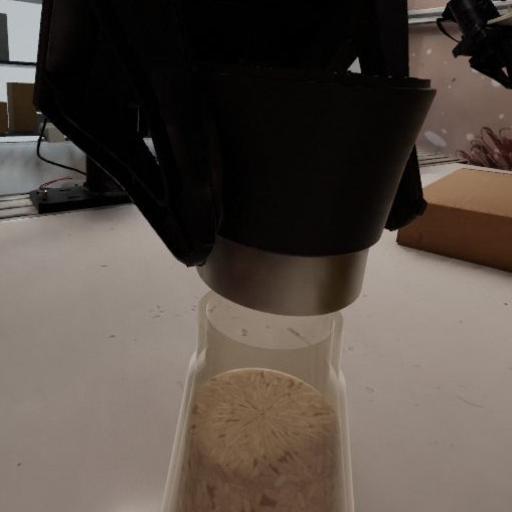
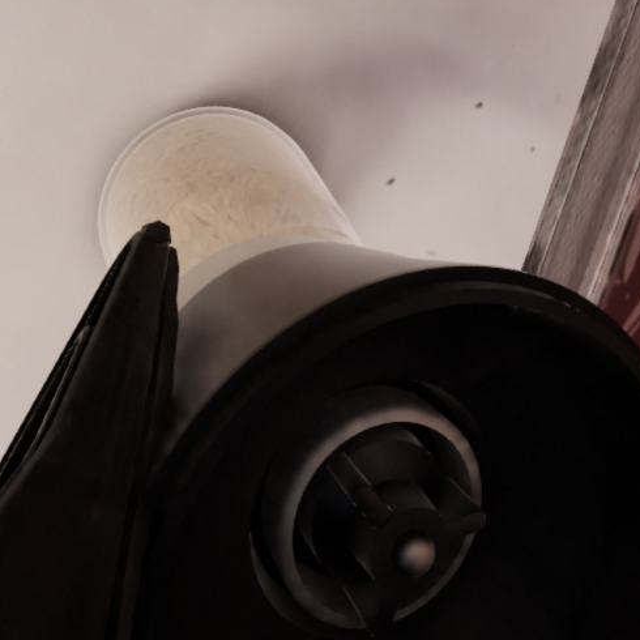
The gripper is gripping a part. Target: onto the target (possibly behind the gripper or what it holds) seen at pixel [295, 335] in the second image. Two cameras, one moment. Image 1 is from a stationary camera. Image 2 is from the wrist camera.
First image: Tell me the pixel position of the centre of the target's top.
(269, 311)
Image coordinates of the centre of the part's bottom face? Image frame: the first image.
(276, 268)
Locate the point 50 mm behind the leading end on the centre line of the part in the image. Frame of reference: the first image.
(298, 92)
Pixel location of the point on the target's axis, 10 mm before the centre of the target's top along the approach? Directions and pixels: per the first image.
(271, 277)
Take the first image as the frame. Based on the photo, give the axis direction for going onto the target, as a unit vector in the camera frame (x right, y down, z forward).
[-0.03, 0.98, 0.19]
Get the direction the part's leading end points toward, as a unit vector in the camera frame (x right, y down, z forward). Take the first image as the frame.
[-0.07, 0.96, 0.26]
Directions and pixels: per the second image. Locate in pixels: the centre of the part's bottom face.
(274, 375)
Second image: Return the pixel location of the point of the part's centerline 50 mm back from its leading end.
(421, 564)
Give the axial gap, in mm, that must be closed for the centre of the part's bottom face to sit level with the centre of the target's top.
9.9 mm
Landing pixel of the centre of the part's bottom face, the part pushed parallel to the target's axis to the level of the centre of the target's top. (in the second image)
(259, 349)
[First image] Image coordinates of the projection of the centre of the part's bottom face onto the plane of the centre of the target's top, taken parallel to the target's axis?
(274, 300)
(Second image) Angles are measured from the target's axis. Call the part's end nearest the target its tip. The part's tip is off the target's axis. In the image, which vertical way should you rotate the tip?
Up
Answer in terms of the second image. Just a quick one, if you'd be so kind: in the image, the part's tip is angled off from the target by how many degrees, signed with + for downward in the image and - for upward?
+4°
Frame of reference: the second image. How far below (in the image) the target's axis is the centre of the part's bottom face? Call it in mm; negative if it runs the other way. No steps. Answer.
1.8
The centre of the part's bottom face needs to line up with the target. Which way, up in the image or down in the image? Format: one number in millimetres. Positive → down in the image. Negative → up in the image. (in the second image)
-1.8
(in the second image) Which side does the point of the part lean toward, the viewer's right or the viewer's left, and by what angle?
The viewer's left, 2°
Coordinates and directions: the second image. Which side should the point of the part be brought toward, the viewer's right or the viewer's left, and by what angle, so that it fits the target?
The viewer's right, 2°
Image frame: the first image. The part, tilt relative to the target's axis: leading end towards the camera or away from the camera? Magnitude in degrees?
Away, 4°
